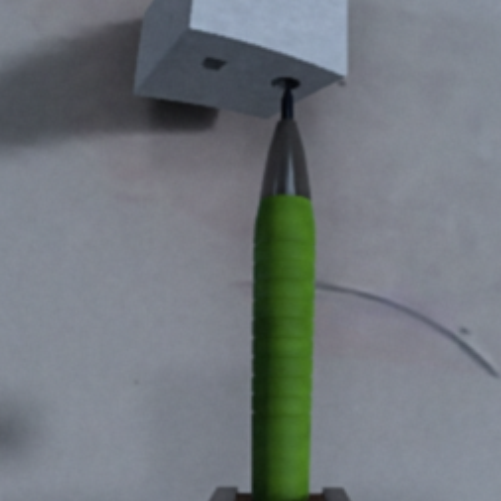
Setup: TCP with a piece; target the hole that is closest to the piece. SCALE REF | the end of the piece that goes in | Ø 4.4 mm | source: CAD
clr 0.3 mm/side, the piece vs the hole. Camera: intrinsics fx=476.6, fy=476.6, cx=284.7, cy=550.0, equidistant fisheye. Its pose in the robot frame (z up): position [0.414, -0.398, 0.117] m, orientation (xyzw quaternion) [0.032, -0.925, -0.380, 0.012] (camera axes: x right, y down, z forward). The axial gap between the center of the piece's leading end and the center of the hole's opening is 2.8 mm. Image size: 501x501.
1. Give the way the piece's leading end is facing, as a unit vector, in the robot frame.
[0.04, -0.94, -0.35]
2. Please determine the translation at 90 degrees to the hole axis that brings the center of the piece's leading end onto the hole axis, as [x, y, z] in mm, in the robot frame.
[0.4, 1.3, -3.8]
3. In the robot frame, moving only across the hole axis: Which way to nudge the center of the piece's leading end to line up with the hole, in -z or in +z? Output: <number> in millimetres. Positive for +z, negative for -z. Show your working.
Move right ≈ -0.4 mm, along [-1.00, -0.04, 0.00]
Move away from the camera ≈ 4.0 mm, along [-0.01, 0.33, -0.94]
z: -0.4 × 0.0 + 4.0 × -0.94 = -3.8 mm
Answer: -3.8
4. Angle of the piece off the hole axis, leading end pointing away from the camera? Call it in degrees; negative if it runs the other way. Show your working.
If it were straight, the piece would be seen about 60° from end-on
It's seen about 58° from end-on
Its back end leans 60 - 58 = 2° towards the camera, so its leading end points away from the camera
Answer: 2
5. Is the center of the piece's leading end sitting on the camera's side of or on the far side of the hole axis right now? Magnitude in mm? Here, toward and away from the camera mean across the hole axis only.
4.0 mm to the camera's side
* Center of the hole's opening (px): (285,83)
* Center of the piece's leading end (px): (288,85)
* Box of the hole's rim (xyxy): [270, 76, 300, 89]
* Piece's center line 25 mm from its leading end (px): (284,213)
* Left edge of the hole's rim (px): (270,83)
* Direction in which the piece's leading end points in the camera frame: [0.02, -0.91, -0.41]
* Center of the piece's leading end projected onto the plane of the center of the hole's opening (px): (288,73)
